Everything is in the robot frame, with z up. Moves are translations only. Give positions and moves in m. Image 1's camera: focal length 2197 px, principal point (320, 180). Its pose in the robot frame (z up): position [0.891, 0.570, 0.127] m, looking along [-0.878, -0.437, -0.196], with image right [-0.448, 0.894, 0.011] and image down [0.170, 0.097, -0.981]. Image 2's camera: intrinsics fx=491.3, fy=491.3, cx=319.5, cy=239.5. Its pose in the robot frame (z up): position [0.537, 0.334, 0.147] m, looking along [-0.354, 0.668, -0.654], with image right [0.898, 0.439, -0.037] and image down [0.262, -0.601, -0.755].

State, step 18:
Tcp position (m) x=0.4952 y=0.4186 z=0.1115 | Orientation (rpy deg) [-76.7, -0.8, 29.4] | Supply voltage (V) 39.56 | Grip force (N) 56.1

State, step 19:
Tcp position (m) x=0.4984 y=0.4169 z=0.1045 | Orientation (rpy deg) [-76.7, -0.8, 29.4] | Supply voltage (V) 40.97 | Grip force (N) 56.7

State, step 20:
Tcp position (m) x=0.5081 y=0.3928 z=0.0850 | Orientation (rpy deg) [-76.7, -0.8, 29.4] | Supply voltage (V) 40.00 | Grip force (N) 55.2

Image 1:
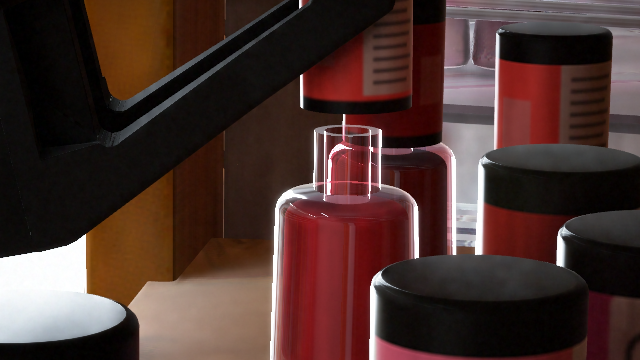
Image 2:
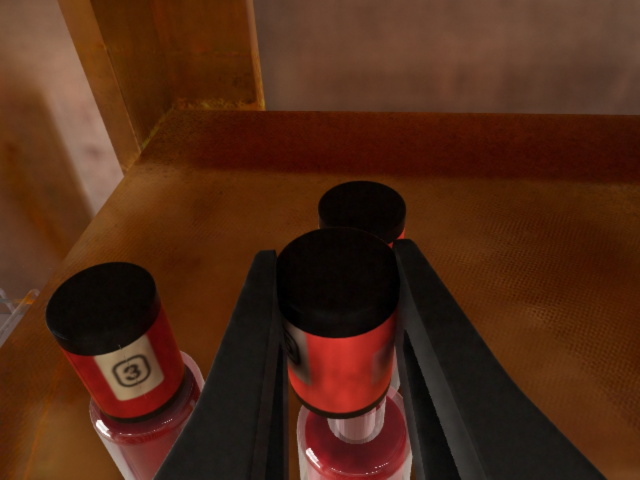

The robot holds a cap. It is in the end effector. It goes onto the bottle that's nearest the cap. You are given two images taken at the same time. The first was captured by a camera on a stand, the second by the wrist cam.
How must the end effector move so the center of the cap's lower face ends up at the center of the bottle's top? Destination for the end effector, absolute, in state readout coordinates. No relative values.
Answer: x=0.5118 y=0.3929 z=0.0807
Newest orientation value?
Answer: [-76.7, -0.8, 29.4]
